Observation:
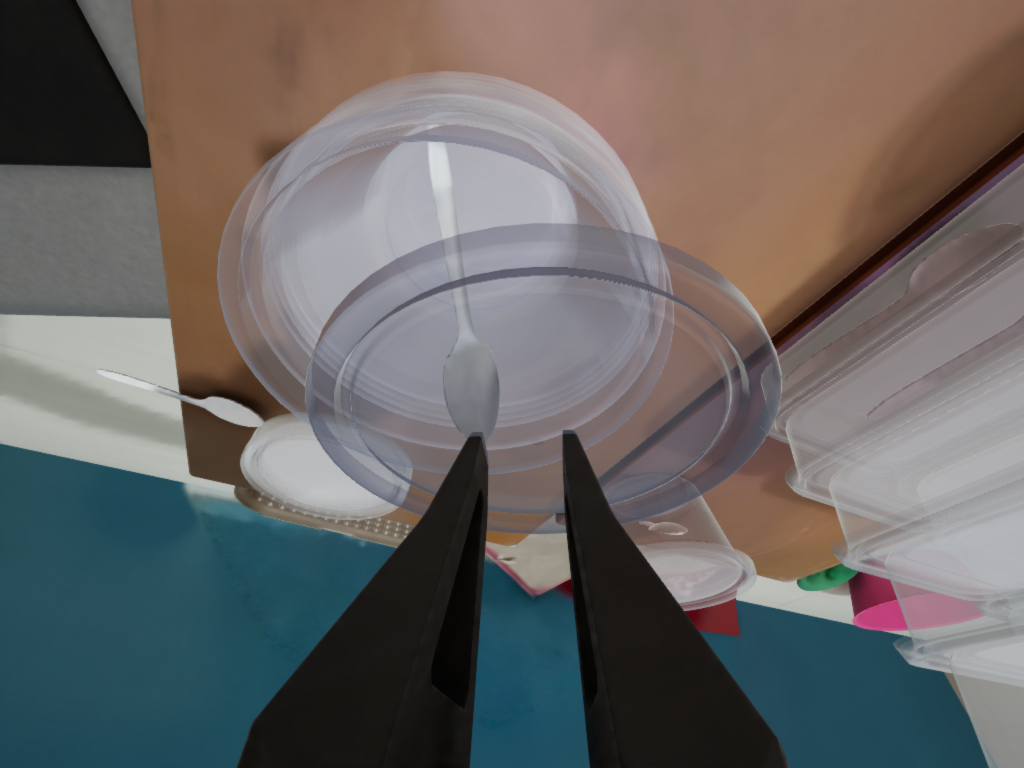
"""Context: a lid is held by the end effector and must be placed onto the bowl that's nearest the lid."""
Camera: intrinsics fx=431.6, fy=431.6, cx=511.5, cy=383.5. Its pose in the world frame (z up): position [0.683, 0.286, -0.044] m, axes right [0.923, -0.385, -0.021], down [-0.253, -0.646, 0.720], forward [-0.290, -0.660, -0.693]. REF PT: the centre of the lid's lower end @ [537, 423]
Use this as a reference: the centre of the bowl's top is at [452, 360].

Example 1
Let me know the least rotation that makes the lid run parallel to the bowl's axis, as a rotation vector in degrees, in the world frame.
[-3, 1, 0]
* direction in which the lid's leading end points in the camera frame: [0.02, -0.75, 0.66]
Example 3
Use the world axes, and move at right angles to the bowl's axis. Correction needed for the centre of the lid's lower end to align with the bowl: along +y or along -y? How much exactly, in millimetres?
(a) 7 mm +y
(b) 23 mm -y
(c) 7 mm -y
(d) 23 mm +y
d
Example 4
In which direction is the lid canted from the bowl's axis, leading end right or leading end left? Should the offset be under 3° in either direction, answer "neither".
neither
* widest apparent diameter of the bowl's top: 461 px
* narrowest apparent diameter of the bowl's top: 352 px
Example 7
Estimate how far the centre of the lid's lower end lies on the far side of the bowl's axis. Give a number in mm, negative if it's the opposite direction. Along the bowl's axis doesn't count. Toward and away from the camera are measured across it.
+13
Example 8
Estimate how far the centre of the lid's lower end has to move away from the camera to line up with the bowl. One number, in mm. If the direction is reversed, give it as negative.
-13
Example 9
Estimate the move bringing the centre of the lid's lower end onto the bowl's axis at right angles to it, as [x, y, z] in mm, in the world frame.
[-16.1, 22.6, 0.0]
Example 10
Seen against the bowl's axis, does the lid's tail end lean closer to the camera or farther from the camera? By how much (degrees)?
3° farther
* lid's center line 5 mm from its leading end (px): [537, 438]
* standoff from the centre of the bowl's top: 10 mm
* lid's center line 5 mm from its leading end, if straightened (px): [537, 438]
